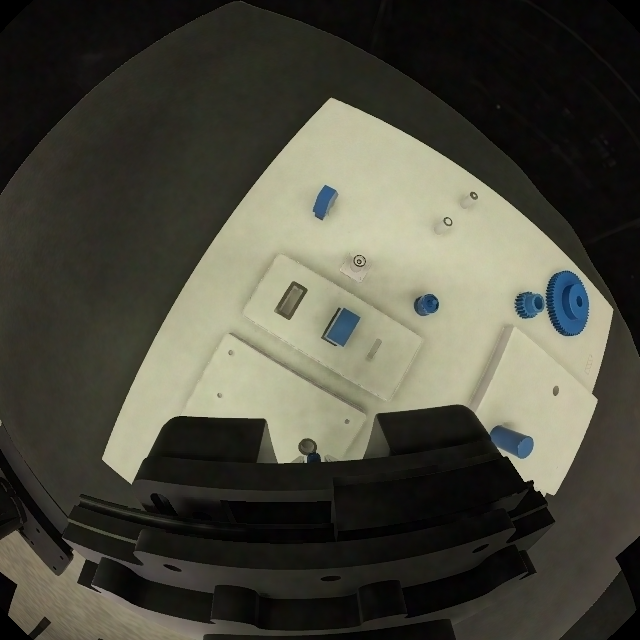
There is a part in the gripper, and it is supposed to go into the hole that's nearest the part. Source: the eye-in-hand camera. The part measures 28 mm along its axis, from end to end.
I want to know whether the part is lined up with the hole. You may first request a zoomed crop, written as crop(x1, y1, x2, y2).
crop(250, 390, 350, 490)
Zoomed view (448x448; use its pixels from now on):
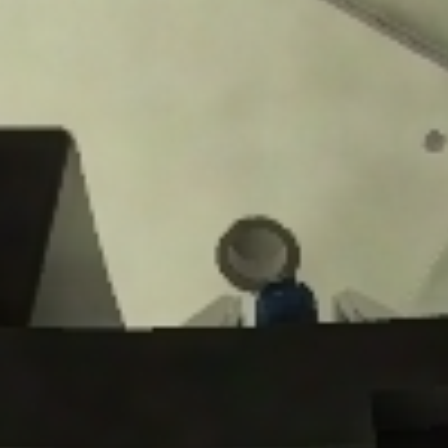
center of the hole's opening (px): (258, 256)
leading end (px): (285, 303)
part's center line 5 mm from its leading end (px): (287, 319)
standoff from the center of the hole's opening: 22.0 mm
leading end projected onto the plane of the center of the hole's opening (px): (281, 251)

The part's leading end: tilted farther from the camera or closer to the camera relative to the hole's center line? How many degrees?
Hard to tell from this view: somewhere between 24° closer and 6° farther. A closer look or another angle would help.
